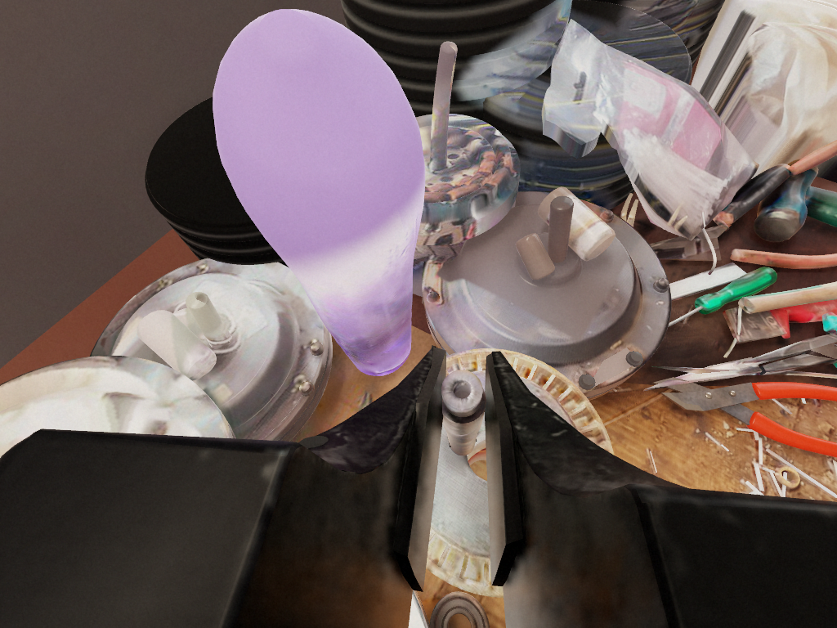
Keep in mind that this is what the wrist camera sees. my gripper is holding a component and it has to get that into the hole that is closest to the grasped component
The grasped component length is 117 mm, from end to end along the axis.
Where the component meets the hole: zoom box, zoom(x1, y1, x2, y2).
zoom(400, 340, 580, 520)
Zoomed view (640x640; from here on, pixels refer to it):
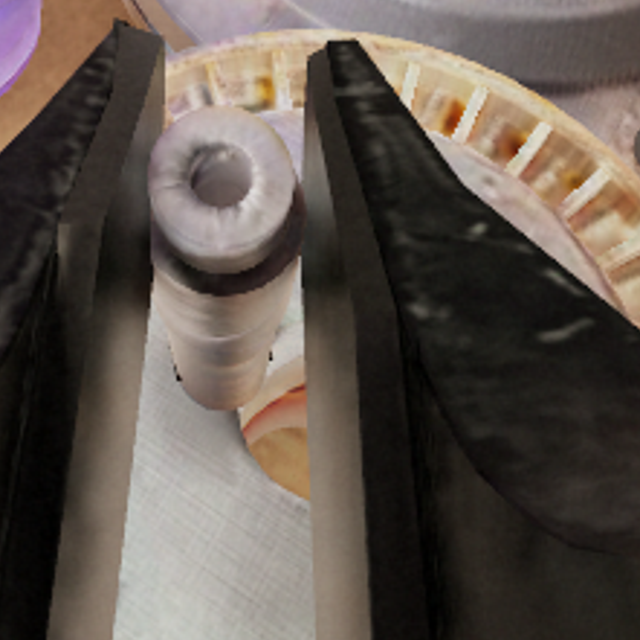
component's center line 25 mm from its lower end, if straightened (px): (221, 321)
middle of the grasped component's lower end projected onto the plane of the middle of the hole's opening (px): (220, 366)
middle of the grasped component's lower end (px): (220, 363)
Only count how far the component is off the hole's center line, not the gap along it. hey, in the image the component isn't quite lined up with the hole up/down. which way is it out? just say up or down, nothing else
up
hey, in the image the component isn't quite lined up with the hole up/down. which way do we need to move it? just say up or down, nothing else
down
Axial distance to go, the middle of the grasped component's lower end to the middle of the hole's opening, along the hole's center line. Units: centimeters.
Unclear from nearly end-on: about 0 to 0.8 cm. A side view would help.
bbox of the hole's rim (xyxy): [238, 317, 421, 504]
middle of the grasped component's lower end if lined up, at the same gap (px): (329, 406)
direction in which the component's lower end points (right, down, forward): [0.10, 0.41, 0.91]
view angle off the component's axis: 7.2°
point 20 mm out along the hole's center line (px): (339, 378)
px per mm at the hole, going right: 6.7
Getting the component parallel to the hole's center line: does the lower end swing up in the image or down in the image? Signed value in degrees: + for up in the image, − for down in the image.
-5.6
